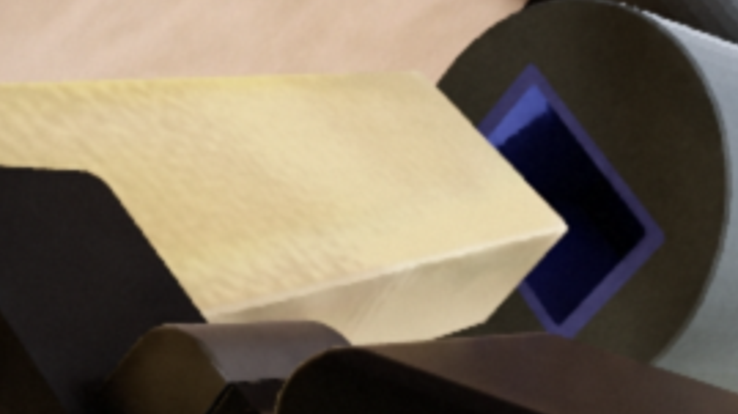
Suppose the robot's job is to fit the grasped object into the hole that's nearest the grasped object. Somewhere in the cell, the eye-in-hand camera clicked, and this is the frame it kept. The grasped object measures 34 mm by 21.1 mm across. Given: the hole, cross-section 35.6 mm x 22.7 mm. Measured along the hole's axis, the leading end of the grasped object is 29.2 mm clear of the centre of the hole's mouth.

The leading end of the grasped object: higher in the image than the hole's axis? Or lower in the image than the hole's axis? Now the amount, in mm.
1.5 mm lower
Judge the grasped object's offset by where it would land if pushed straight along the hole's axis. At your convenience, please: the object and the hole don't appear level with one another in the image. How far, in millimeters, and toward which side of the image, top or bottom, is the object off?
Toward the bottom, 1.5 mm
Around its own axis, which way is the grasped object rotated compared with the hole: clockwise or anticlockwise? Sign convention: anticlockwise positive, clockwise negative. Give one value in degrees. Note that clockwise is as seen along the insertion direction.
0
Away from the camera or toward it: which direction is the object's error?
Toward the camera.
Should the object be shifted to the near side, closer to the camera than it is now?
No
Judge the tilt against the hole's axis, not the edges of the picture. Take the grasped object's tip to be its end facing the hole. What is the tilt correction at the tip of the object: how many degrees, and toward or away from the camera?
14° toward the camera
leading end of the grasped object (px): (451, 196)
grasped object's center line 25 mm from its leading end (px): (366, 211)
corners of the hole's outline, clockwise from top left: (533, 82), (647, 232), (557, 328), (454, 178)
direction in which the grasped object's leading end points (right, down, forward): [0.53, -0.18, 0.83]
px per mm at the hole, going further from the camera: 4.8
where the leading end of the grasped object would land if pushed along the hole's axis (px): (565, 217)
